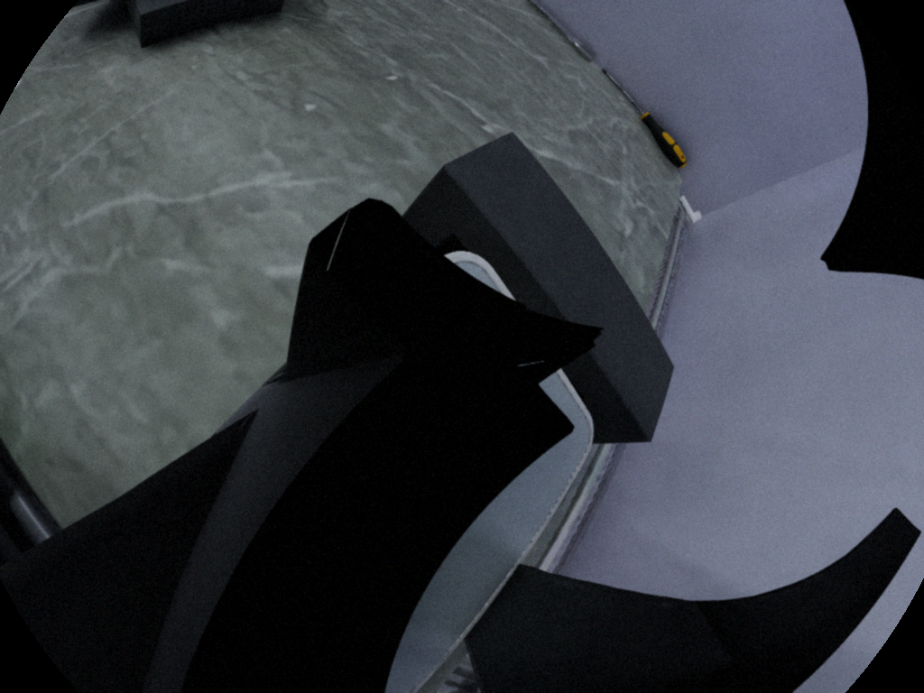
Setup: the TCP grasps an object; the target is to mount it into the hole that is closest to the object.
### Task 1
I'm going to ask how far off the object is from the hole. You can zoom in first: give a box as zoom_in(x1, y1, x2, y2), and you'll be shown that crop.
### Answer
zoom_in(280, 50, 800, 570)
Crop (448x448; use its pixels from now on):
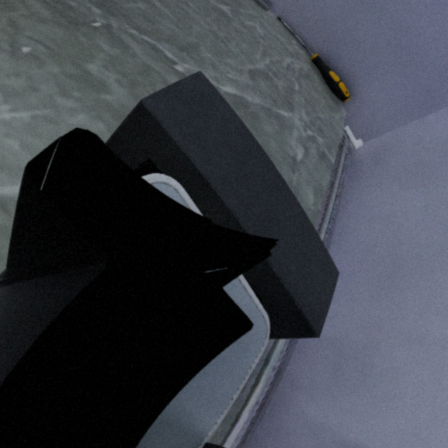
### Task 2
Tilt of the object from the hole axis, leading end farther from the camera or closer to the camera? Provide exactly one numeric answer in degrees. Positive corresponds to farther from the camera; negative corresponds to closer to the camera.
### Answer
-7
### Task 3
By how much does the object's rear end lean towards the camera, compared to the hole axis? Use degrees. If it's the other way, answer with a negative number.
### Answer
-7
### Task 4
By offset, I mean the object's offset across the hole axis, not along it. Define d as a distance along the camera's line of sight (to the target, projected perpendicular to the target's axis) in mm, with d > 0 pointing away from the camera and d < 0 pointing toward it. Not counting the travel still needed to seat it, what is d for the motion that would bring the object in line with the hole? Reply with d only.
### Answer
19
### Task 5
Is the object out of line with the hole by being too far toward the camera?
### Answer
Yes
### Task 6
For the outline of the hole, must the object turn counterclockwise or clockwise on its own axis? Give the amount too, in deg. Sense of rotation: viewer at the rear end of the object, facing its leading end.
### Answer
counterclockwise, 10°
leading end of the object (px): (205, 258)
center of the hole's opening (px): (189, 240)
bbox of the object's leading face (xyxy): [126, 171, 272, 320]
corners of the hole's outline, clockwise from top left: (116, 183), (146, 154), (262, 300), (220, 305)
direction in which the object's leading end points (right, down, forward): [0.58, -0.71, 0.40]
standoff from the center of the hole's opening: 15 mm
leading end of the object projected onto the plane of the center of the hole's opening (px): (226, 228)
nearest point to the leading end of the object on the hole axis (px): (168, 267)
